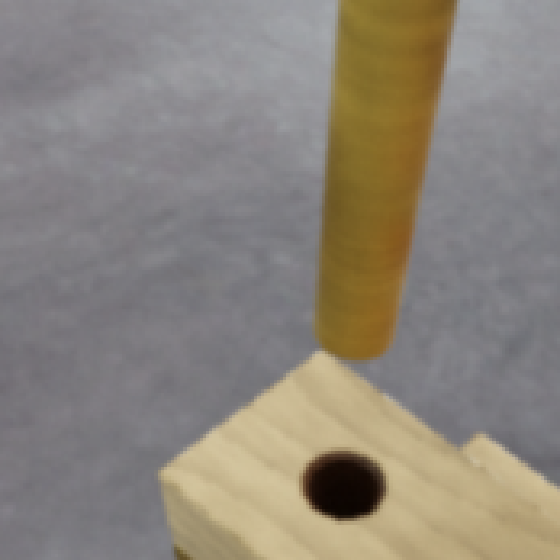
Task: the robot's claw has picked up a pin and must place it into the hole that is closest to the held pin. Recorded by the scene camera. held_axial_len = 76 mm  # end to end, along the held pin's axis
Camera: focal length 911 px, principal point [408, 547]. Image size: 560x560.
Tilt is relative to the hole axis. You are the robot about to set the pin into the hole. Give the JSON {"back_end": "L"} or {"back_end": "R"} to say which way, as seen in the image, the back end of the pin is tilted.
{"back_end": "R"}
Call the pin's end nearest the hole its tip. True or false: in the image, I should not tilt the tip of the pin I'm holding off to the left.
True
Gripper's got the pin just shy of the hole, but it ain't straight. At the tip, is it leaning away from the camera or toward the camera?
Away
